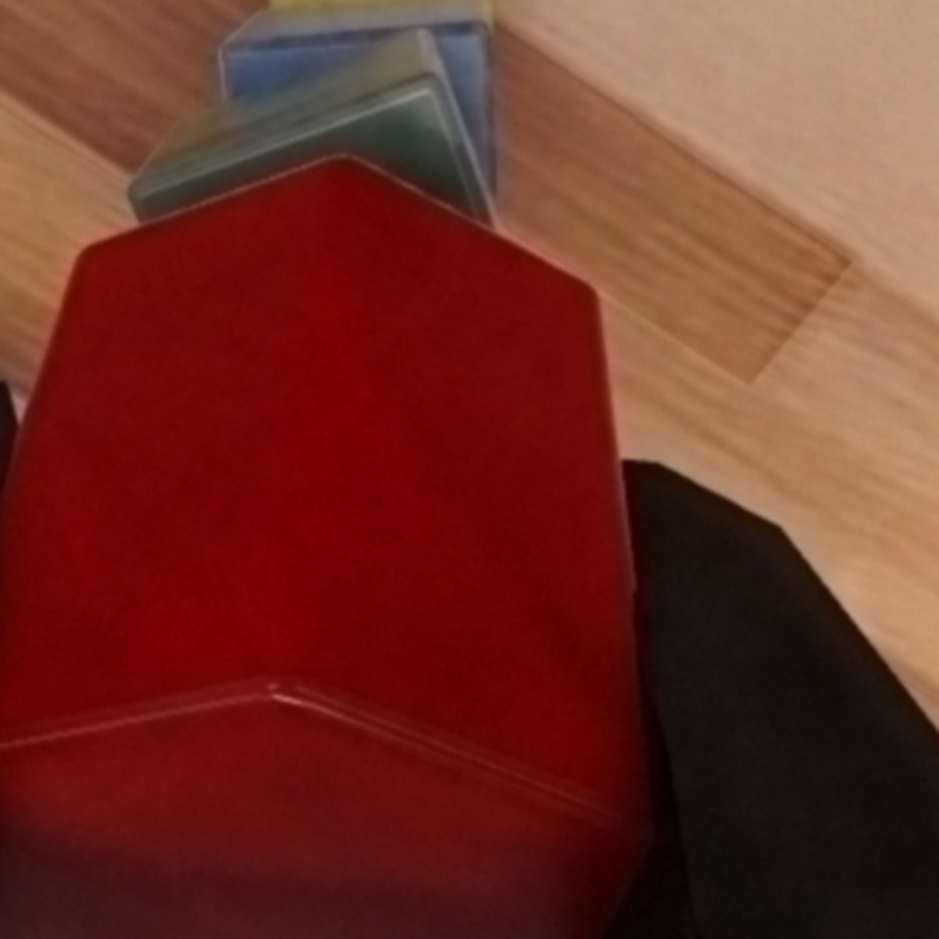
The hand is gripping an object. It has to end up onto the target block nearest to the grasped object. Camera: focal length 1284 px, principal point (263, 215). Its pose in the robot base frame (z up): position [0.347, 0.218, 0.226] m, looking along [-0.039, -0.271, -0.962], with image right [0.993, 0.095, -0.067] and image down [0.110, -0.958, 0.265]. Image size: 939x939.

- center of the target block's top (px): (335, 279)
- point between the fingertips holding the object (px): (301, 552)
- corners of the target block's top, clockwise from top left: (118, 187), (440, 68), (548, 370), (240, 471)
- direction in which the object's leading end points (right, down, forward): [0.08, -0.65, 0.76]
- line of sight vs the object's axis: 47°
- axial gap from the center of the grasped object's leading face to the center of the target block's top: 0.016 m
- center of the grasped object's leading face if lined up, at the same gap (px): (332, 344)
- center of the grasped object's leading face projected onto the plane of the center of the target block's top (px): (332, 298)
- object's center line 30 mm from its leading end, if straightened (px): (319, 572)
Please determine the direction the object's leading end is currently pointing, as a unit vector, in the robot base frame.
[-0.02, 0.42, -0.91]
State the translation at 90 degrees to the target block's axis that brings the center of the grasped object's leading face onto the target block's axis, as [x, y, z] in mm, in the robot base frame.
[0.1, 1.8, 0.0]
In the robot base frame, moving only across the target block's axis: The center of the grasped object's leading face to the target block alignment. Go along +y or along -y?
+y
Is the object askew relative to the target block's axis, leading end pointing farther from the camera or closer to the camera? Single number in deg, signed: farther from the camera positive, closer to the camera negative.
-25
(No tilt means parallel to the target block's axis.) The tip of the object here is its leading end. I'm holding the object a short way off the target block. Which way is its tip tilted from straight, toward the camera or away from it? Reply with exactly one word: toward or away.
toward
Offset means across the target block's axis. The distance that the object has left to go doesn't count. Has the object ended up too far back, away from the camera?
Yes
